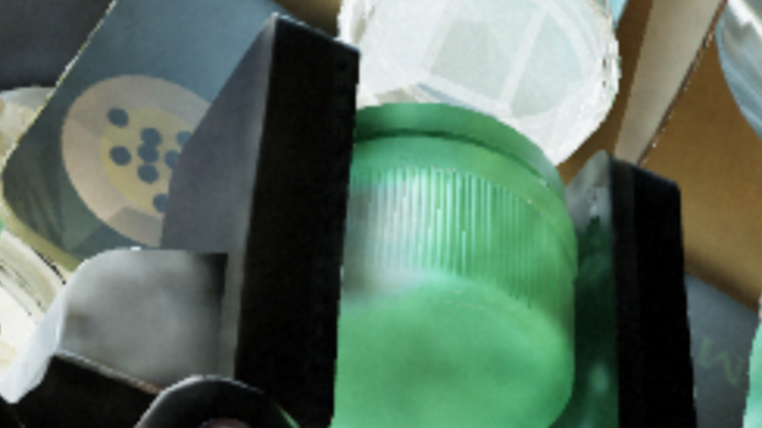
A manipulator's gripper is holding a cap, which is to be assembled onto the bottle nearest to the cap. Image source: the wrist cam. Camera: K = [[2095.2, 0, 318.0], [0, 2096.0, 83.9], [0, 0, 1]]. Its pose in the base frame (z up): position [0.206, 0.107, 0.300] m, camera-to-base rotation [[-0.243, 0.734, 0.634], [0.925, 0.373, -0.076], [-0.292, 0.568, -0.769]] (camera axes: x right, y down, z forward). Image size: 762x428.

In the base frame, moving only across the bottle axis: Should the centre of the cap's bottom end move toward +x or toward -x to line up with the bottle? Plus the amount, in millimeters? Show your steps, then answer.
Move to the right ≈ -0.4 mm, along [0.02, 1.00, 0.00]
Move further from the camera ≈ 0.6 mm, along [1.00, -0.02, 0.00]
x: -0.4 × 0.02 + 0.6 × 1.0 = 0.6 mm
Answer: 0.6 mm +x
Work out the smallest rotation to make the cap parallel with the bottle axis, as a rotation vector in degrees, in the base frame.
[15, -4, 0]
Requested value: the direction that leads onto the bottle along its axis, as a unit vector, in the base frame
[0.00, 0.00, -1.00]
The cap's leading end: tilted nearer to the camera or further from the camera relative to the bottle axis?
nearer
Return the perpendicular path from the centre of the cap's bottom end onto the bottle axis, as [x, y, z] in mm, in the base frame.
[0.6, -0.4, 0.0]
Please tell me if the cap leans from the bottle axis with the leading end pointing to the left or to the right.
left
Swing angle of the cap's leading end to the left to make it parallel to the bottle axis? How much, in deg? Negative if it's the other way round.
-15
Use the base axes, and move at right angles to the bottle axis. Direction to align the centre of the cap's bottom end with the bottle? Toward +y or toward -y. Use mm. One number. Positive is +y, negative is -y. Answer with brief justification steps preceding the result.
Move to the right ≈ -0.4 mm, along [0.02, 1.00, 0.00]
Move further from the camera ≈ 0.6 mm, along [1.00, -0.02, 0.00]
y: -0.4 × 1.0 + 0.6 × -0.02 = -0.4 mm
Answer: -0.4
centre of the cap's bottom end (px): (416, 206)
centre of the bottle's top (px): (427, 169)
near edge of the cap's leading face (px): (462, 104)
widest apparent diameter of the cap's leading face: 300 px
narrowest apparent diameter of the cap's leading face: 203 px
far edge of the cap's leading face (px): (375, 298)
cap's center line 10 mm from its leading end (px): (413, 299)
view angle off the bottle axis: 41 degrees
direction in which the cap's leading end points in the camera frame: [0.06, -0.69, 0.72]
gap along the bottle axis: 5.5 mm
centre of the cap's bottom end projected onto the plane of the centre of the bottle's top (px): (433, 166)
